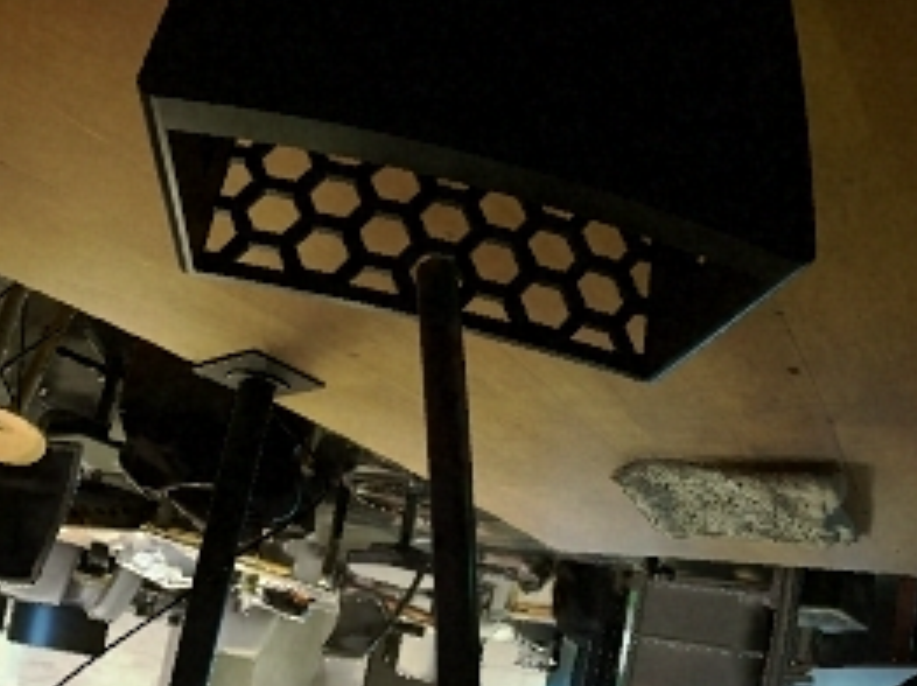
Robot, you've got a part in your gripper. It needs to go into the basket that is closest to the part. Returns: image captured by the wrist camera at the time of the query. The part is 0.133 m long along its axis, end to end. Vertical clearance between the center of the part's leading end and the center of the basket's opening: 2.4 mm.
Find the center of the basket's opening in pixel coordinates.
(451, 262)
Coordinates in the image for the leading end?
(435, 263)
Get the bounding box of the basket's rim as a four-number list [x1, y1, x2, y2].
[164, 128, 769, 378]
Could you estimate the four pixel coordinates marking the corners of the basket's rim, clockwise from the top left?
(164, 128), (769, 281), (647, 378), (193, 270)
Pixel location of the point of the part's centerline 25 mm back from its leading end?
(444, 369)
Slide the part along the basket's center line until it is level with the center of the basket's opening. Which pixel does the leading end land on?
(437, 254)
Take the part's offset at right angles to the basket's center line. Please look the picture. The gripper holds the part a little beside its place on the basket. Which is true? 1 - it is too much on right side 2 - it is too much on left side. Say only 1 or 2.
2
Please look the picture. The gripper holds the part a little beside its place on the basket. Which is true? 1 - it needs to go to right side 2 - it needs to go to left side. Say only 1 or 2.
1
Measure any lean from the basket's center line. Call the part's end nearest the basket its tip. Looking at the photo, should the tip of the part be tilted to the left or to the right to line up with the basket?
To the right.
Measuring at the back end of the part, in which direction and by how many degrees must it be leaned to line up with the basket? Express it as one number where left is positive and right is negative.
+13°
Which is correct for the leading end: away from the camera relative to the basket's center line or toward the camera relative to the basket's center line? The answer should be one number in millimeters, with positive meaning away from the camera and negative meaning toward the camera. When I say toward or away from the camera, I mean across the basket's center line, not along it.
-3
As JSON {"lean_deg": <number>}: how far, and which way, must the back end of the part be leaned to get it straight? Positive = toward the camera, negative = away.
{"lean_deg": 4}
